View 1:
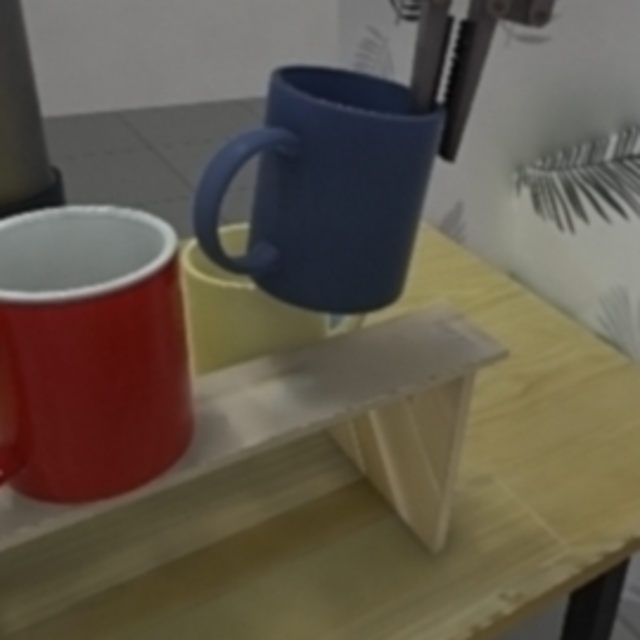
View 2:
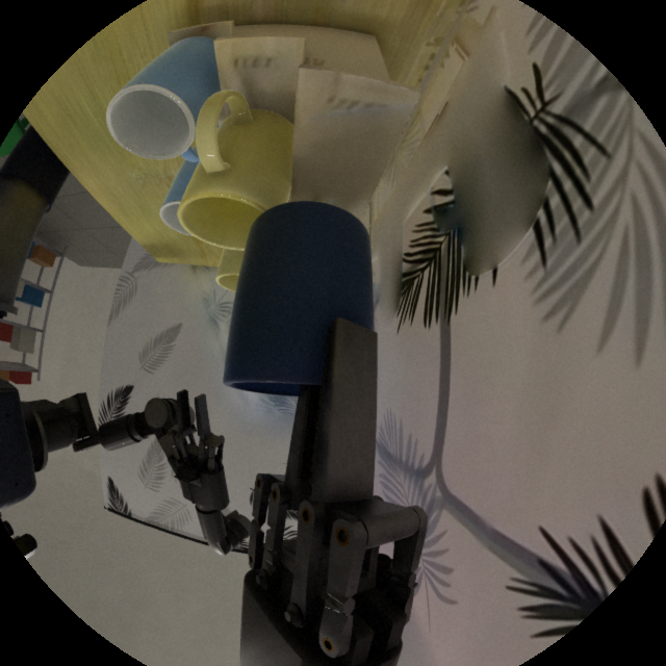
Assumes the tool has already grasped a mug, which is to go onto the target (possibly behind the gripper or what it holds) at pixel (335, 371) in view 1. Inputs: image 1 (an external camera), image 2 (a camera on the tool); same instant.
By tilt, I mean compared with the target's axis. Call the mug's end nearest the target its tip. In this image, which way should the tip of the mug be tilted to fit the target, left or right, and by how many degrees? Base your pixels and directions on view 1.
Right, 9 degrees
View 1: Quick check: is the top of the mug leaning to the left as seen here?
No.
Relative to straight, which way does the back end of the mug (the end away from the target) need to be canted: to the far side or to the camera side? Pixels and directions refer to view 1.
Camera side
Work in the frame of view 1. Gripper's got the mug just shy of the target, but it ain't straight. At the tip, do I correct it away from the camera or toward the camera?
Away
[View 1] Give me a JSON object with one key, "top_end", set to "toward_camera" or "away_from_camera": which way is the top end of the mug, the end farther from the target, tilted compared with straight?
{"top_end": "away_from_camera"}
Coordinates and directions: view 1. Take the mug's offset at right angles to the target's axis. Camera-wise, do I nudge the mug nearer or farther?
nearer
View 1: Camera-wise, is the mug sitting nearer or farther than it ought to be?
farther
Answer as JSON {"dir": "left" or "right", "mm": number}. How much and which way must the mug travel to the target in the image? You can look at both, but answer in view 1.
{"dir": "right", "mm": 5.2}
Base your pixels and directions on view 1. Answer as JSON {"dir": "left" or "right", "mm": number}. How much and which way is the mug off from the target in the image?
{"dir": "left", "mm": 5.2}
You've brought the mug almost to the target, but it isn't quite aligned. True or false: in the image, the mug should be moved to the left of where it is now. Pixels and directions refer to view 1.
False
